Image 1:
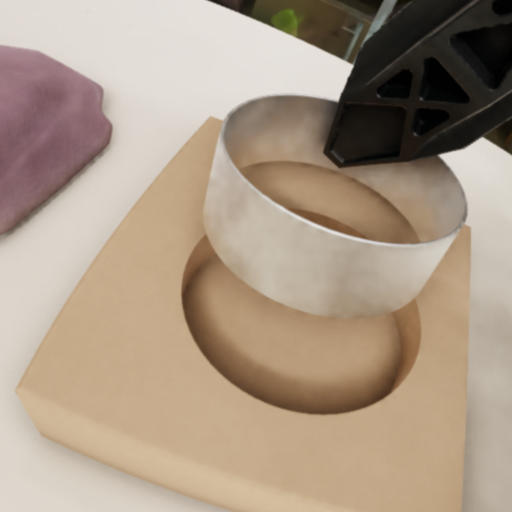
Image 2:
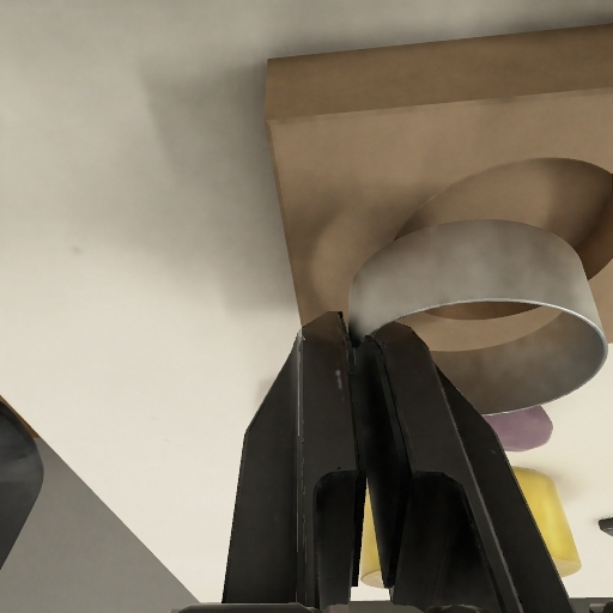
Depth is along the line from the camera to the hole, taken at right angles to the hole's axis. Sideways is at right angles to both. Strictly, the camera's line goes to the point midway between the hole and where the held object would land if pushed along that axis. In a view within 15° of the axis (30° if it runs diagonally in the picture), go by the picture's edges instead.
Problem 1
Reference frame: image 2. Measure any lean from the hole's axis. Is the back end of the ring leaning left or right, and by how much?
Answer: Left, 5.2°
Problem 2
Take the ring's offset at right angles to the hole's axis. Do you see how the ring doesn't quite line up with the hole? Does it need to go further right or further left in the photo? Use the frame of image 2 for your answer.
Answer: It needs to go further right.
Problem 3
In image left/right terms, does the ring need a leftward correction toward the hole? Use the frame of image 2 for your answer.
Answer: No
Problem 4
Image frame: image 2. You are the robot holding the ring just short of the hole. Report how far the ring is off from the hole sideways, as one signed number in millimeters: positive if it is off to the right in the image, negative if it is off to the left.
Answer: -11 mm
